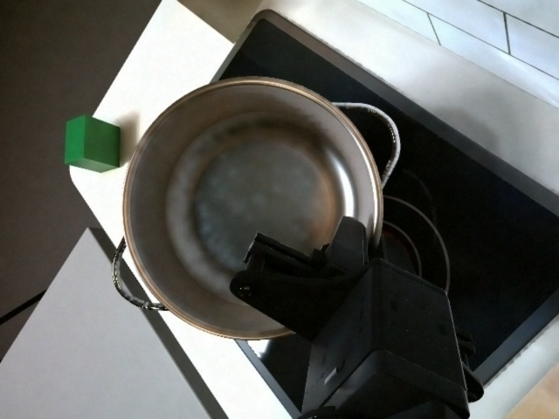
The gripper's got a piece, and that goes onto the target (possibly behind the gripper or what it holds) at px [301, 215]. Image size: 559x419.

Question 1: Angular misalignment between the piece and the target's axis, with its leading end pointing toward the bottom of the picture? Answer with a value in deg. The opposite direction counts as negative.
-1

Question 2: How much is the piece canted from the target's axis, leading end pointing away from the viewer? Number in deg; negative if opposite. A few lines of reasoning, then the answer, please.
If it were straight, the piece would be seen about 34° from end-on
It's seen about 7° from end-on
Its tail end leans 34 - 7 = 27° toward the viewer, so its leading end points away from the viewer
=> 27

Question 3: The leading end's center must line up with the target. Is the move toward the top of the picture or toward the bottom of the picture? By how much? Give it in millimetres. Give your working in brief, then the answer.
Leading end at [262, 209], target at [301, 215]
Gap along the axis ≈ 40.9 mm
Pushed straight on, it lands at [296, 218]
Its miss has a component of 3.8 px toward the bottom of the picture
Scale that way ≈ 1.53 px/mm
Offset = 3.8 / 1.53 = 2.5 mm
=> up, 2.5 mm

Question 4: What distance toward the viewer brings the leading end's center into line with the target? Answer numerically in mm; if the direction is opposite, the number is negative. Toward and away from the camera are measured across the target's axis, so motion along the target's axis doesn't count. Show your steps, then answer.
Leading end at [262, 209], target at [301, 215]
Gap along the axis ≈ 40.9 mm
Pushed straight on, it lands at [296, 218]
Its miss has a component of 4.2 px away from the viewer
Scale that way ≈ 1.33 px/mm
Offset = 4.2 / 1.33 = 3.2 mm
=> 3.2
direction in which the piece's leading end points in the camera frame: [0.08, 0.01, 1.00]
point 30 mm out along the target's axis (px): [277, 209]
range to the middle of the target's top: 28.5 cm
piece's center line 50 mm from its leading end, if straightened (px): [205, 194]
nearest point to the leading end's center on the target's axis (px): [268, 206]
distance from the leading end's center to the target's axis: 4.0 mm
